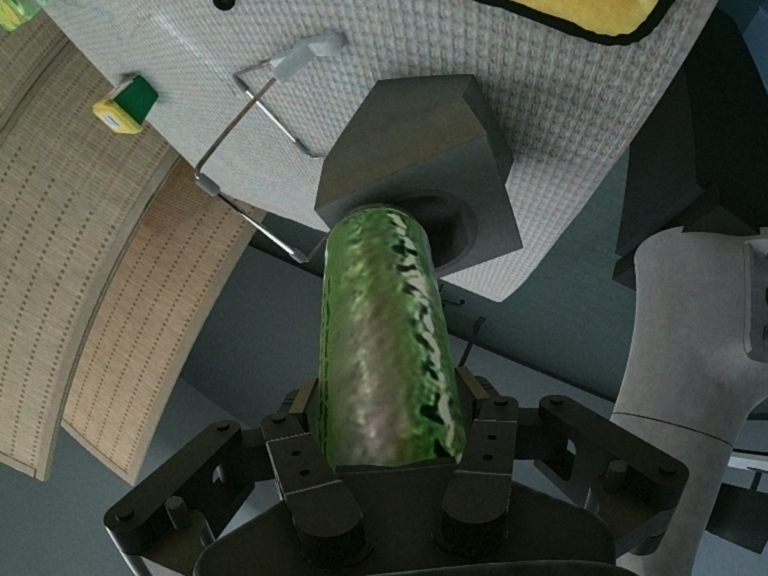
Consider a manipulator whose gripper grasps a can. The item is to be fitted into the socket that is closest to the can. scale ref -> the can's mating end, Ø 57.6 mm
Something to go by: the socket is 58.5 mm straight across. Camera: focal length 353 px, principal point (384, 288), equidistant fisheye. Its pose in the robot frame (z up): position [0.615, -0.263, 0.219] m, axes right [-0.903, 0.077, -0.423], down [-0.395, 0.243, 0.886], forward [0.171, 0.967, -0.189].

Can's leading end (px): (376, 239)
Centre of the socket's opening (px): (422, 236)
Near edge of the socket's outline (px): (420, 195)
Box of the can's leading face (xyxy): [331, 203, 421, 270]
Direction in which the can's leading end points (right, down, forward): [-0.06, -0.77, 0.64]
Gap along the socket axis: 3.5 mm
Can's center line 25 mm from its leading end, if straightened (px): (377, 271)
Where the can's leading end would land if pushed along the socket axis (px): (376, 235)
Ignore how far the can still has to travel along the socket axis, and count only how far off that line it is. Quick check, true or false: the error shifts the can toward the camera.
True
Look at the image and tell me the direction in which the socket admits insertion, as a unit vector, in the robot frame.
[0.44, 0.44, -0.78]
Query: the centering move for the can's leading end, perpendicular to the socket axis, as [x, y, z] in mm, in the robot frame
[-24.0, 4.0, -11.3]
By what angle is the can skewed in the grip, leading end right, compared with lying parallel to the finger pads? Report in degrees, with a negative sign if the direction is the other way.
0.4
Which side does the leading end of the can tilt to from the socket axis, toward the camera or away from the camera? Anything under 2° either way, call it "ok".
ok
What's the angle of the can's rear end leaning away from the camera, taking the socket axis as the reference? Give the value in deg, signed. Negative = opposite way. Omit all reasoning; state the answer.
1.2
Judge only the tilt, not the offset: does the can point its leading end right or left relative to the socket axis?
Left
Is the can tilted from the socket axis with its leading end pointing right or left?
Left
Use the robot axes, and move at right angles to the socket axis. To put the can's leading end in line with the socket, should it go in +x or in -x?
-x
